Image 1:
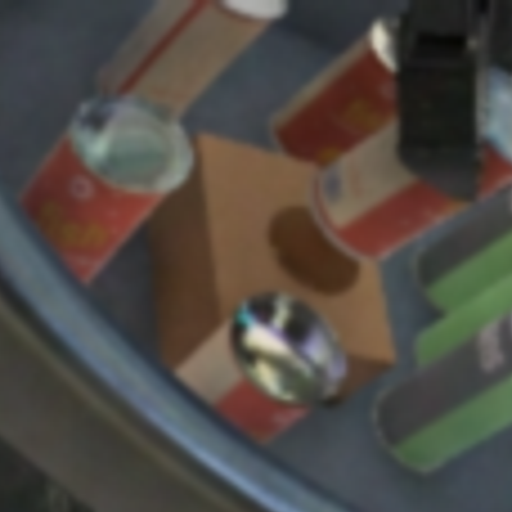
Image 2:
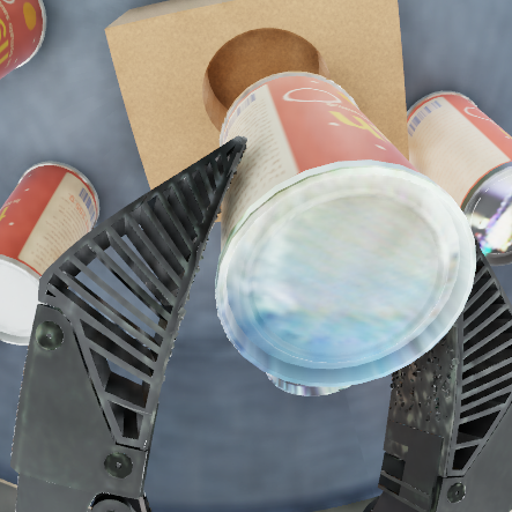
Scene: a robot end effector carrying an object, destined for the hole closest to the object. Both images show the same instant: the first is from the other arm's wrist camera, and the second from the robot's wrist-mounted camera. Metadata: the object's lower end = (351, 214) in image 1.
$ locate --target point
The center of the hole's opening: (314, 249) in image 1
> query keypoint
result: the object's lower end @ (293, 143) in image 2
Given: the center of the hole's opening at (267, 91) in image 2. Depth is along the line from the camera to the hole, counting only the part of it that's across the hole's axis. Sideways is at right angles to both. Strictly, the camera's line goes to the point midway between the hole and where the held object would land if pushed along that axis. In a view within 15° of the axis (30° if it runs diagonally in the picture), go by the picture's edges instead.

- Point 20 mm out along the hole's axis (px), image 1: (342, 227)
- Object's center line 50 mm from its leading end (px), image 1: (440, 159)
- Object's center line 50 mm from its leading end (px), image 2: (318, 206)
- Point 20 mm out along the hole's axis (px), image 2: (270, 108)
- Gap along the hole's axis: 35.4 mm
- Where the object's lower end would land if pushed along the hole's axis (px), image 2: (284, 108)
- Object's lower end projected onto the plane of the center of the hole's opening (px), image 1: (301, 255)

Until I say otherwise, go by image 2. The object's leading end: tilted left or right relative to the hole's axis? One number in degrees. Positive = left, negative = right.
2

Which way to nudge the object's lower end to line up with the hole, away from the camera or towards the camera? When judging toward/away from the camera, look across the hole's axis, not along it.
Towards

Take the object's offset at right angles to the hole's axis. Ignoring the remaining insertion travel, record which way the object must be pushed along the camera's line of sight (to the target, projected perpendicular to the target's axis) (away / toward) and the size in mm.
Toward, 8.6 mm

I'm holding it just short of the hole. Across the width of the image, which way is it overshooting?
To the right.

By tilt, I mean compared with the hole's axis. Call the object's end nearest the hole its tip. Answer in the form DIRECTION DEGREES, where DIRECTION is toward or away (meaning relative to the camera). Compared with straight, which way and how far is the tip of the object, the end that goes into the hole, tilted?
away 5

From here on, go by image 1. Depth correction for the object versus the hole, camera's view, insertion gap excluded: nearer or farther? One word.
farther

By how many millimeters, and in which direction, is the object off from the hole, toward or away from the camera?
10.0 mm toward the camera

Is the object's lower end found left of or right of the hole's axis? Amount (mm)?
Left, 2.0 mm
